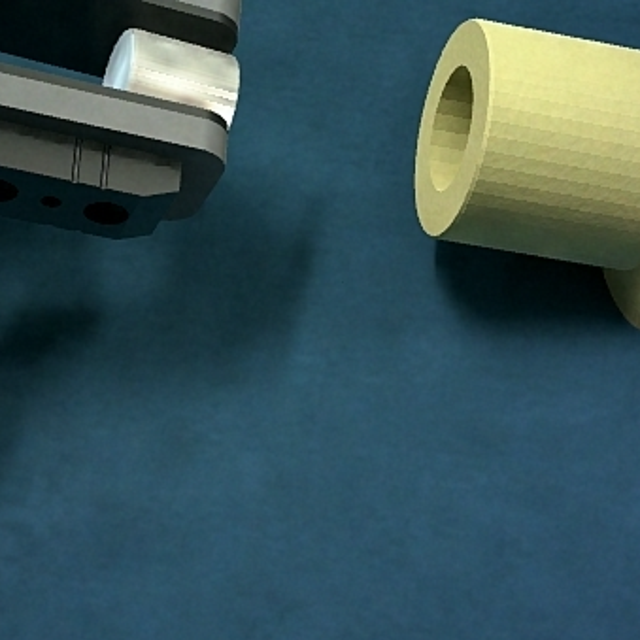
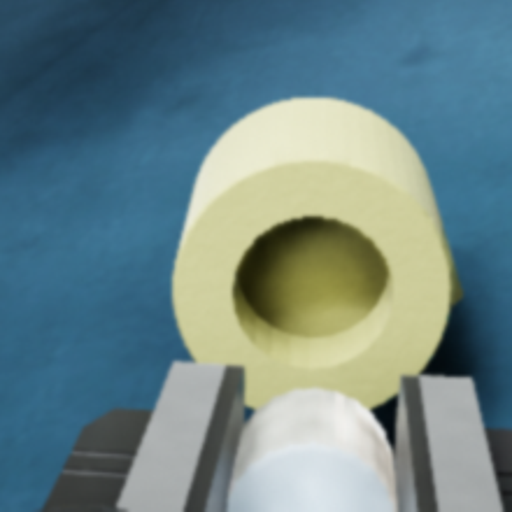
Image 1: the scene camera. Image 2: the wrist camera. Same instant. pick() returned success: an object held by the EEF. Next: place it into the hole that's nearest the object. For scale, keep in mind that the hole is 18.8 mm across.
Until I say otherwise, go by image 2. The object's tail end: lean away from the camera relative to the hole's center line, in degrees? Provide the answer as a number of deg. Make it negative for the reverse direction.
-7

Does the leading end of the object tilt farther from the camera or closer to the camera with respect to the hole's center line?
farther

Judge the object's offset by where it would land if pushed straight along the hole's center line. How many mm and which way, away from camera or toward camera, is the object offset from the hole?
5.4 mm away from the camera.

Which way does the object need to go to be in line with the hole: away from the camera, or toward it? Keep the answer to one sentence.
It needs to go toward the camera.
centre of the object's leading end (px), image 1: [220, 108]
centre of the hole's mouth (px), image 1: [450, 128]
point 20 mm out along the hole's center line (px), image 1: [321, 104]
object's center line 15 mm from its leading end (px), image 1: [124, 82]
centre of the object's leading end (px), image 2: [312, 465]
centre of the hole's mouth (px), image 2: [313, 293]
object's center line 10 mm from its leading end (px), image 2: [310, 501]
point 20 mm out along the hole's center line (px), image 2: [312, 358]
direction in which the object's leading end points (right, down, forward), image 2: [-0.02, -0.11, 0.99]
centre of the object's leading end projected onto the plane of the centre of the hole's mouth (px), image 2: [312, 336]
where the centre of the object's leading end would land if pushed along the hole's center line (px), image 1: [438, 147]
